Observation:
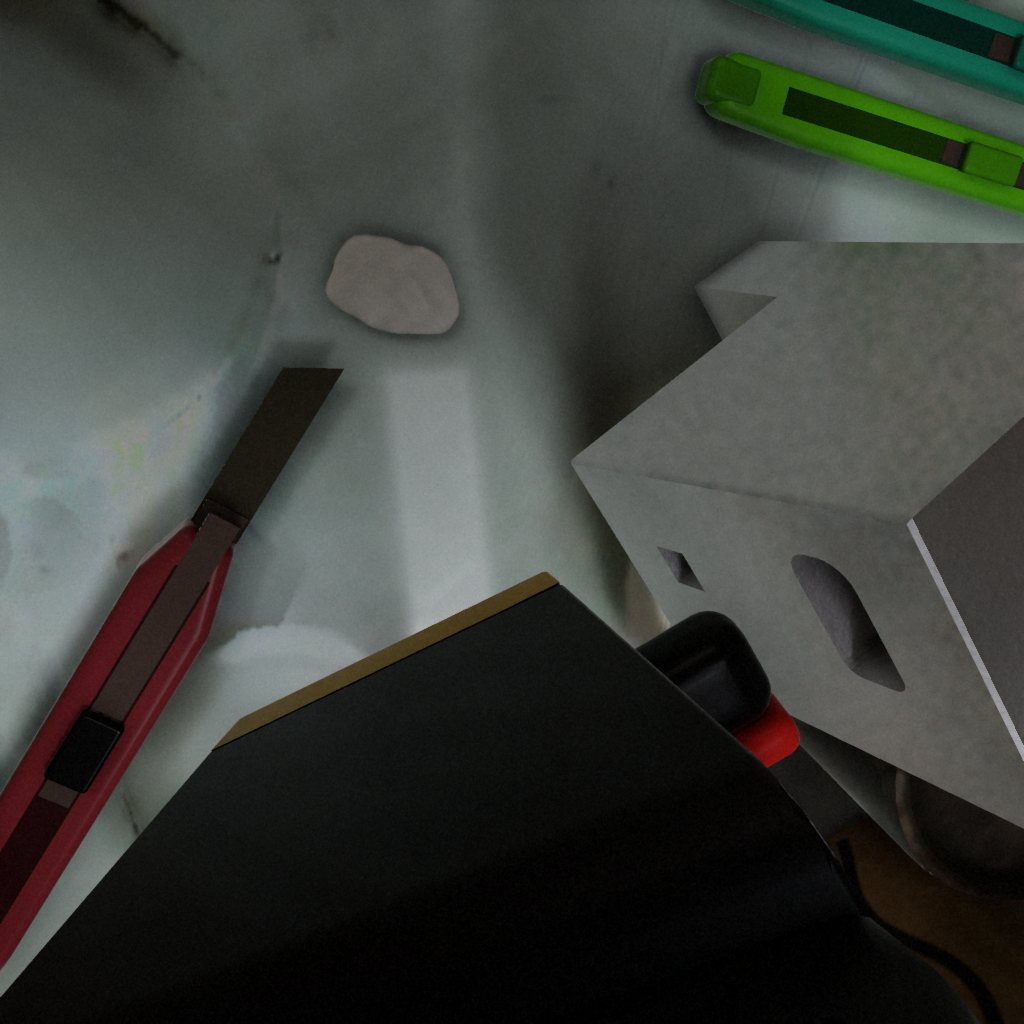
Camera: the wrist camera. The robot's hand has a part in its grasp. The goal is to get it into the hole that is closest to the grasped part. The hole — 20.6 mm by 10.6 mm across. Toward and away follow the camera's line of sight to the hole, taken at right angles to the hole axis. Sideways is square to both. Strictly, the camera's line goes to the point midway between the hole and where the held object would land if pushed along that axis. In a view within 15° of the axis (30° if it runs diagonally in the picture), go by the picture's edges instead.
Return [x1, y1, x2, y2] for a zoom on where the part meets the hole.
[580, 460, 940, 820]
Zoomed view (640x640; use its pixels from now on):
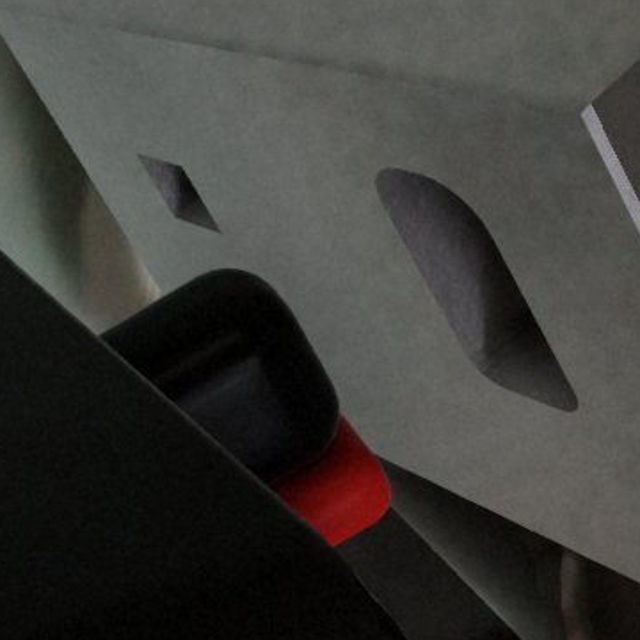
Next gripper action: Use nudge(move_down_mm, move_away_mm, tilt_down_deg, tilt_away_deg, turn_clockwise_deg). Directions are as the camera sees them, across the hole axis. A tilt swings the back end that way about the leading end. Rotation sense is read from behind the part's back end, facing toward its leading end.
nudge(2.3, -0.2, 12, -14, -1)
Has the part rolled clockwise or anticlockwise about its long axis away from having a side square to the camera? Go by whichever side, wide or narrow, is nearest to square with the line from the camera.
Clockwise
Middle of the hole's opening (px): (472, 288)
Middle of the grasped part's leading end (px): (326, 375)
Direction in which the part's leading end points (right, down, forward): [0.85, -0.52, -0.06]
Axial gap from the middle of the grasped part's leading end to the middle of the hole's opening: 11.8 mm
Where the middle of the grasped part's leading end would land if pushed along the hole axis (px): (446, 265)
